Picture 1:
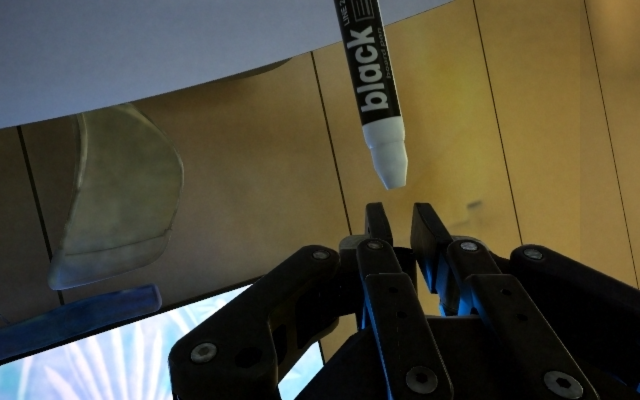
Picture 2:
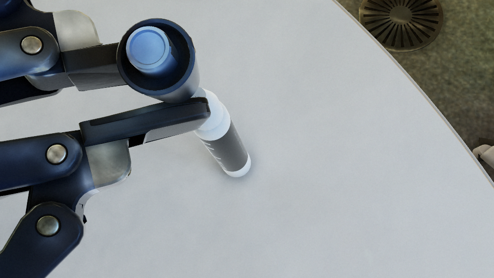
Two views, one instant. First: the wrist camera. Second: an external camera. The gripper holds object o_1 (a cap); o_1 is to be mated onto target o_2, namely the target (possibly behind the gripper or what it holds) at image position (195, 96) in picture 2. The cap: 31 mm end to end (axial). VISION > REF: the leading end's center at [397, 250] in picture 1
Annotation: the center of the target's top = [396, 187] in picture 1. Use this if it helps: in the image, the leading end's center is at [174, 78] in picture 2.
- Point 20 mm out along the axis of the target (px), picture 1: [405, 232]
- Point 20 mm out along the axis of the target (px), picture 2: [180, 72]
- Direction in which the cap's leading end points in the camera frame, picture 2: [0.01, 0.07, 1.00]
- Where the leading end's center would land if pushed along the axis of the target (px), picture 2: [195, 110]
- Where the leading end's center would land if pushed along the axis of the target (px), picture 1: [384, 190]

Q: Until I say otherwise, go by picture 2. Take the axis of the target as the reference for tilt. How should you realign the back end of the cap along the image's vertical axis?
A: Tilt it up

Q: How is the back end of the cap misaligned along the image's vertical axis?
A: Tilted down
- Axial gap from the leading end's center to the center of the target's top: 26 mm

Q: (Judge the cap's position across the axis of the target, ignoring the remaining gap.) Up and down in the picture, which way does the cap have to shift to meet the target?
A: Up
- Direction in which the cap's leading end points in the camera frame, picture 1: [0.02, -1.00, -0.09]

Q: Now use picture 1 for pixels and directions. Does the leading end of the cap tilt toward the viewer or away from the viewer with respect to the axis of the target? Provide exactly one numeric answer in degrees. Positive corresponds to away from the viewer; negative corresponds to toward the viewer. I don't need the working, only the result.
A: 0

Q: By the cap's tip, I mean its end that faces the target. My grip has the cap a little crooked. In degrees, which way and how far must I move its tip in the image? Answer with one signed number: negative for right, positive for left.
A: 14°
